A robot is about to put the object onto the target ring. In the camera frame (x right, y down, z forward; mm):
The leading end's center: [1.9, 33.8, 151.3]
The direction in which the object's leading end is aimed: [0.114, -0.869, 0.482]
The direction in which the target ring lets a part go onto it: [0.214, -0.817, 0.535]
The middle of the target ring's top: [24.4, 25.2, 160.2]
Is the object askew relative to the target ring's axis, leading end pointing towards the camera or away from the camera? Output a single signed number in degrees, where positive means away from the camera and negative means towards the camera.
-4
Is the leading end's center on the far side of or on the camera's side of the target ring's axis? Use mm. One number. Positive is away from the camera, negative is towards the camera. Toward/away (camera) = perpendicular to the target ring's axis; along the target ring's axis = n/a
-3
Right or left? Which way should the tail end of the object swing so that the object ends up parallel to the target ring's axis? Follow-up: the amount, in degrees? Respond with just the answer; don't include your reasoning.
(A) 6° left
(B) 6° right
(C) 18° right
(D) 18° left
A
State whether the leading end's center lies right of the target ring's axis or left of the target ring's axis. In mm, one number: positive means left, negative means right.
19
